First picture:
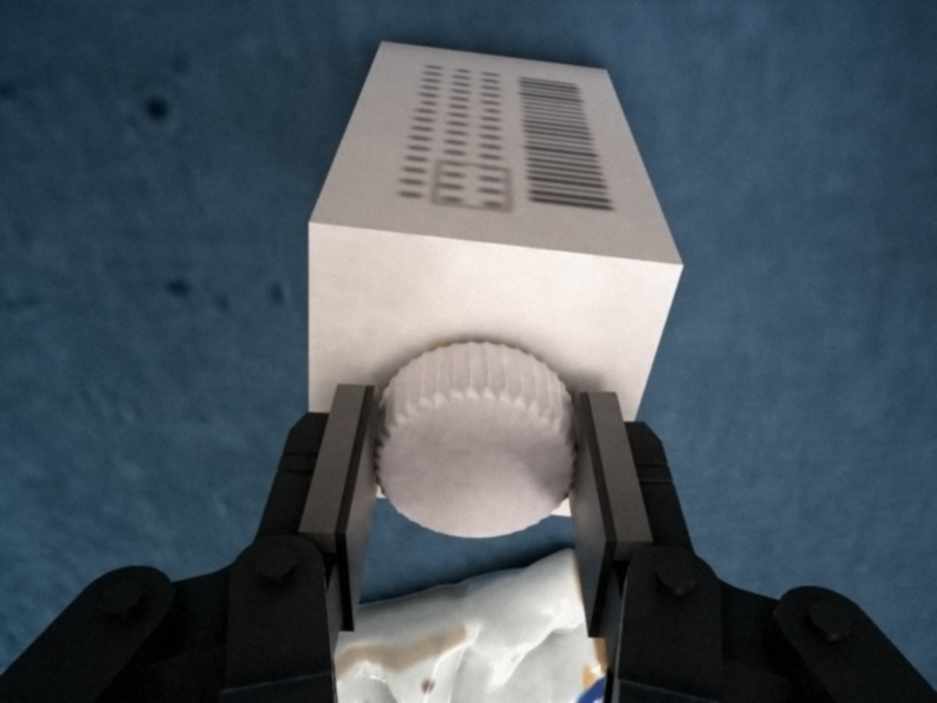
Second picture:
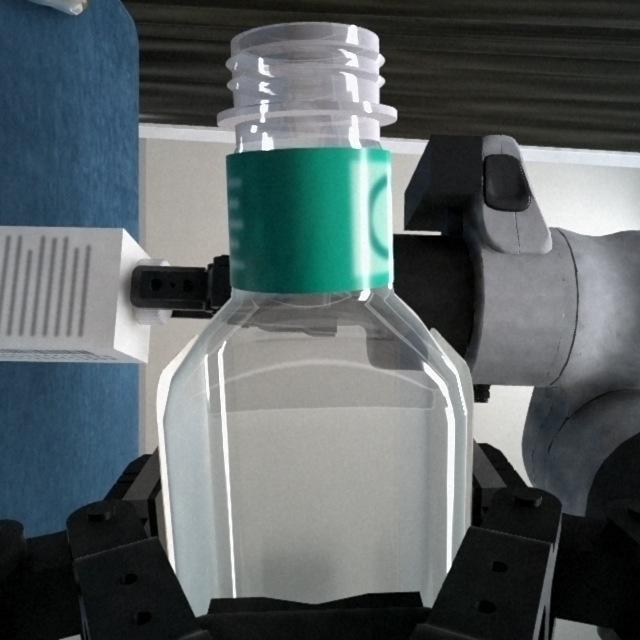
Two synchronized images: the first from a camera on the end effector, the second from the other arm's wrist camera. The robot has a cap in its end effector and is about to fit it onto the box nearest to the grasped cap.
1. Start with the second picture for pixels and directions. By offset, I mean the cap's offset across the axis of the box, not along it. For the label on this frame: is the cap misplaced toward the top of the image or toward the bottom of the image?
Top
